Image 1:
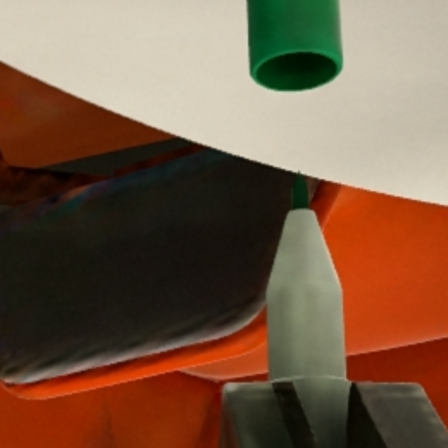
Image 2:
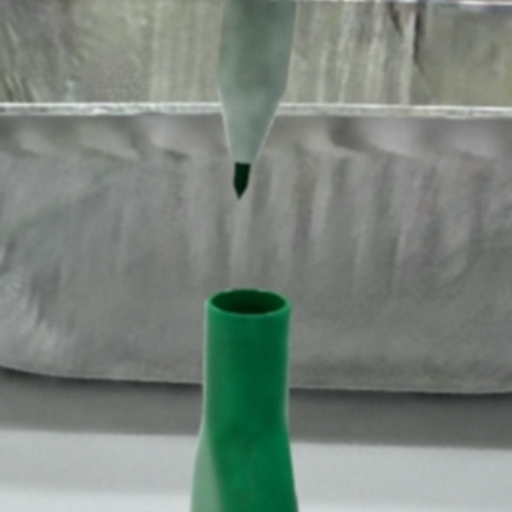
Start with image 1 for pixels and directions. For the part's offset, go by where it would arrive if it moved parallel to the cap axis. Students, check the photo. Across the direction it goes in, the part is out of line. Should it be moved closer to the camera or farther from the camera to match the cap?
Farther

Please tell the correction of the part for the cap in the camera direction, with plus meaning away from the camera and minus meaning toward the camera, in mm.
+1.9 mm

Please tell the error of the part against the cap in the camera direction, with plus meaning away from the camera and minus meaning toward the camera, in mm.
-1.9 mm

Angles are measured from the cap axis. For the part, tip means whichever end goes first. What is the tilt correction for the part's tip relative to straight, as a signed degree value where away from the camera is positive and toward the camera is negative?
+5°

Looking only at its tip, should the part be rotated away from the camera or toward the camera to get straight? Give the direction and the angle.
Away from the camera, 5°

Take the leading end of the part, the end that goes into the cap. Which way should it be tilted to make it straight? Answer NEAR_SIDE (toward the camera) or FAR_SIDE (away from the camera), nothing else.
FAR_SIDE
